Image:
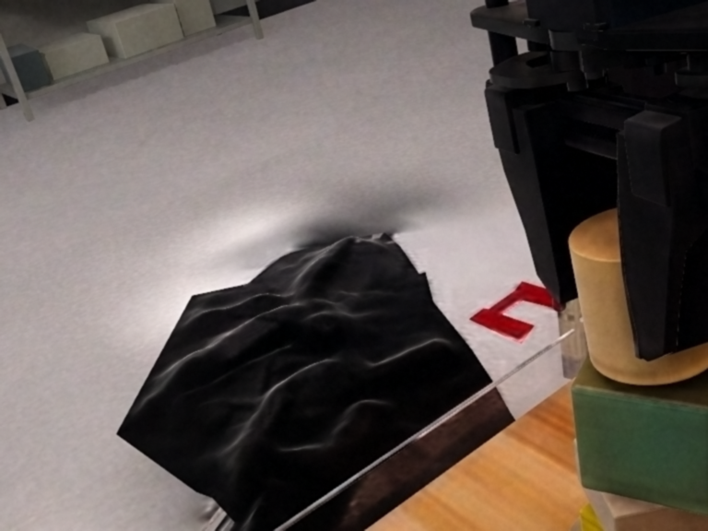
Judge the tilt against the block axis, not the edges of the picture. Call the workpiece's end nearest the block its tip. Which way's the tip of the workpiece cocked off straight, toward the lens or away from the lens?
Toward

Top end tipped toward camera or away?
away

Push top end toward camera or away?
toward

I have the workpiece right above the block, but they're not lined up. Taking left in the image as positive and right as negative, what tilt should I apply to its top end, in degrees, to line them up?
-5°

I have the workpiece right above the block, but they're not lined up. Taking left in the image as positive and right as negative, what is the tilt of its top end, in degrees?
5°

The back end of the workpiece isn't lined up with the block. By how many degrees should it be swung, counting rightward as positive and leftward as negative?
+5°
